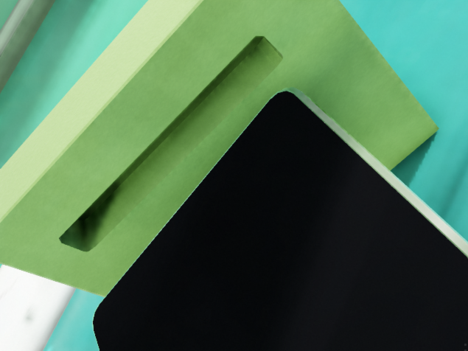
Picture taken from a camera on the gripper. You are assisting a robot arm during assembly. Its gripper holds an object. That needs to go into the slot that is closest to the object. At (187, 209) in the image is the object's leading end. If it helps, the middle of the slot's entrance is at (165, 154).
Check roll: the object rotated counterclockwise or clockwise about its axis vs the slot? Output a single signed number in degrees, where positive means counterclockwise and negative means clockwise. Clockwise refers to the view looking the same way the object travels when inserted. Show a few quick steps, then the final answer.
Across its leading end, its midline runs from (101, 313) to (287, 90)
Matched to the slot, that would run from (93, 311) to (292, 95)
So it's rolled about 4° counterclockwise
Answer: +4
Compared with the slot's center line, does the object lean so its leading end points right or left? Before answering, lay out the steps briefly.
Leading end at (187, 209)
30 mm back along its center line: (240, 301)
If it were straight, that would be at (223, 307)
The difference has a component of 17.9 px right
At about 4.82 px/mm, that's 17.9 / 4.82 = 3.7 mm
Its rear end leans asin(3.7 / 30) = 7° that way, so its leading end points left
Answer: Left
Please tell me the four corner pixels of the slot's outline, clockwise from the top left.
(259, 31), (285, 58), (88, 253), (56, 240)
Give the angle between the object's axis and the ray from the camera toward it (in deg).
48°
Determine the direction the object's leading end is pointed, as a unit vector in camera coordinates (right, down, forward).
[-0.44, -0.59, 0.68]
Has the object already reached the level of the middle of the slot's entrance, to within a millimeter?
No
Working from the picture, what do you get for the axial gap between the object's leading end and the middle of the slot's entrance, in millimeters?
22.8 mm
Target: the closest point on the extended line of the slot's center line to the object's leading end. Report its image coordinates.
(185, 208)
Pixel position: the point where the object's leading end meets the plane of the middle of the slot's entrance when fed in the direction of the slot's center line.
(167, 155)
